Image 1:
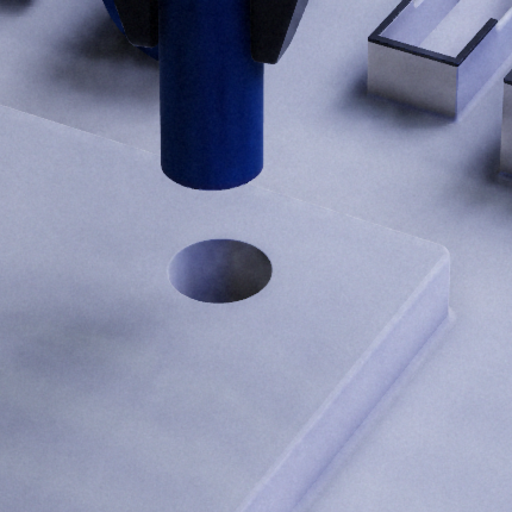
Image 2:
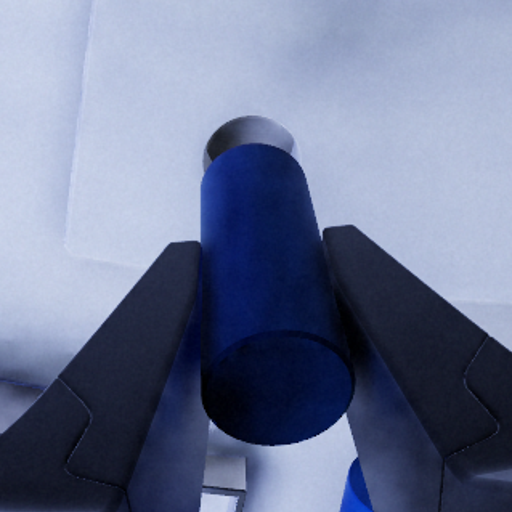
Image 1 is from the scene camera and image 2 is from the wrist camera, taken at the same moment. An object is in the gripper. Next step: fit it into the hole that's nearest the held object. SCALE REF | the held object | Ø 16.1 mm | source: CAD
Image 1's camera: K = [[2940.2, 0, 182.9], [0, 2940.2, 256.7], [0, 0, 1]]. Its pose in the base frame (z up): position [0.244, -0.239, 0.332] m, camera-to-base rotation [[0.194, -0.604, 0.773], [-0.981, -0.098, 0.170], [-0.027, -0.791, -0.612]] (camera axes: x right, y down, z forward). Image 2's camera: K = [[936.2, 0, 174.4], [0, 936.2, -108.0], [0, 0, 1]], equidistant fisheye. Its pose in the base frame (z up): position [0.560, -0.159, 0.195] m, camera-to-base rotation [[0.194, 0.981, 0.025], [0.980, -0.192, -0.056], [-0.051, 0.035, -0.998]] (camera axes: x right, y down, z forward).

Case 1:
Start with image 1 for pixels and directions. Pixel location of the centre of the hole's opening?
(219, 270)
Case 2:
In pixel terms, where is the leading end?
(212, 166)
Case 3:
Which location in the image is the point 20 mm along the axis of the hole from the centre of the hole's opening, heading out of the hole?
(217, 170)
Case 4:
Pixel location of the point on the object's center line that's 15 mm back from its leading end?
(211, 82)
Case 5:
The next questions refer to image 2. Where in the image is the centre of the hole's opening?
(251, 161)
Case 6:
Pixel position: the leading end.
(253, 190)
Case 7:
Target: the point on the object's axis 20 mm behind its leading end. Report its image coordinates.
(262, 256)
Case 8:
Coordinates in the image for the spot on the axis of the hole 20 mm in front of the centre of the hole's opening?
(255, 202)
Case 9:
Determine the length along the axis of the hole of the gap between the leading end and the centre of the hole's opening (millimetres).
23
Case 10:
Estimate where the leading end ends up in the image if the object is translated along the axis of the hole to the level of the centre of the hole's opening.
(249, 145)
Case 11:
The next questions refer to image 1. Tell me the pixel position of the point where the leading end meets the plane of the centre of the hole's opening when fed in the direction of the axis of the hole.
(215, 281)
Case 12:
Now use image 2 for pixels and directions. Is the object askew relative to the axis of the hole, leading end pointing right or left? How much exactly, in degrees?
1 degree left
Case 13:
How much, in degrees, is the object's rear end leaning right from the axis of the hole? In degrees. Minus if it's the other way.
1
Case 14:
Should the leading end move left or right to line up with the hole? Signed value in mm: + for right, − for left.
0
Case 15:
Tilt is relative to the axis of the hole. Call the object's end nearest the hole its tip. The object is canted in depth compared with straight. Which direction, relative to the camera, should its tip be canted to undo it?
Away from the camera
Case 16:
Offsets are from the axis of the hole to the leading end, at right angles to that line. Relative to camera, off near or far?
Near
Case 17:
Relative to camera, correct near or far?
Far
